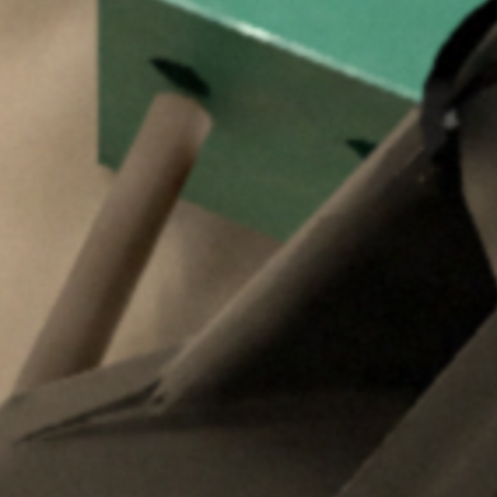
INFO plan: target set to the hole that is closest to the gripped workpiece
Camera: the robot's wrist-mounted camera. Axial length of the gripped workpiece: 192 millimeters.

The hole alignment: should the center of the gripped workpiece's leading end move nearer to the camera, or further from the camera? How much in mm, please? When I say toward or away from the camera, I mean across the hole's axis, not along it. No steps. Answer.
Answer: nearer, 3.0 mm
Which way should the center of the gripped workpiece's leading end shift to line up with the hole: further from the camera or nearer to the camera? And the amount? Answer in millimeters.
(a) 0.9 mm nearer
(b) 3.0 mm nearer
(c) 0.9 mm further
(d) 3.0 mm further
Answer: b
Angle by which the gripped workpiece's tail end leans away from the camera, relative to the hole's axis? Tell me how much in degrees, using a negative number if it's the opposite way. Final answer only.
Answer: -3
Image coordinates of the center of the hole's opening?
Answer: x=179, y=75
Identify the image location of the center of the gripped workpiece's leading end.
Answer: x=189, y=108
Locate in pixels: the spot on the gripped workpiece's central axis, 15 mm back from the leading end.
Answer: x=106, y=280
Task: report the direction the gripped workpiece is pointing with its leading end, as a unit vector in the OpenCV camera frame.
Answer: [0.39, -0.72, 0.57]
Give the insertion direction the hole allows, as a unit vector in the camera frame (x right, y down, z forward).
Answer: [0.41, -0.75, 0.53]
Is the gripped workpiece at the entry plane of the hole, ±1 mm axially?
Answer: yes
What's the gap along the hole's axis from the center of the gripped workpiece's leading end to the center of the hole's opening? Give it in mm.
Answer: 0.6 mm
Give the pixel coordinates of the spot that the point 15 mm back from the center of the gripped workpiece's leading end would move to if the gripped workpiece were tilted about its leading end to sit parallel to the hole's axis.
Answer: x=102, y=283
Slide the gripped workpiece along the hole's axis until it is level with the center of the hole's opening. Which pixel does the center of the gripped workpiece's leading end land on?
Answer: x=192, y=102
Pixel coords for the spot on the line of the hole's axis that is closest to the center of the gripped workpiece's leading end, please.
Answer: x=176, y=82
